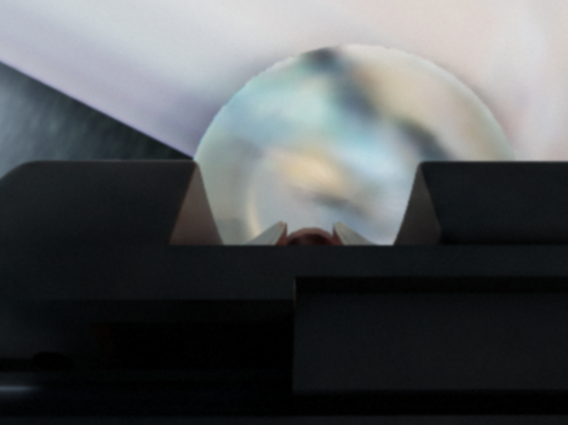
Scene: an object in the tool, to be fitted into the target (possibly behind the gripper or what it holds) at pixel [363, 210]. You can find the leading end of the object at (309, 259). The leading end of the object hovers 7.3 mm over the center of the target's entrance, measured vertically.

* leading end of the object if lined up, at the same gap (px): (369, 214)
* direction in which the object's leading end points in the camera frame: [-0.14, 0.09, 0.99]
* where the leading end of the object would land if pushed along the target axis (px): (306, 253)
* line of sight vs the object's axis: 15.3°
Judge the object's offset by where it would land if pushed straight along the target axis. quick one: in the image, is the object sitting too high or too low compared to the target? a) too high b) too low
b
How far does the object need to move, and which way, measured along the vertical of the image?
13.4 mm toward the top
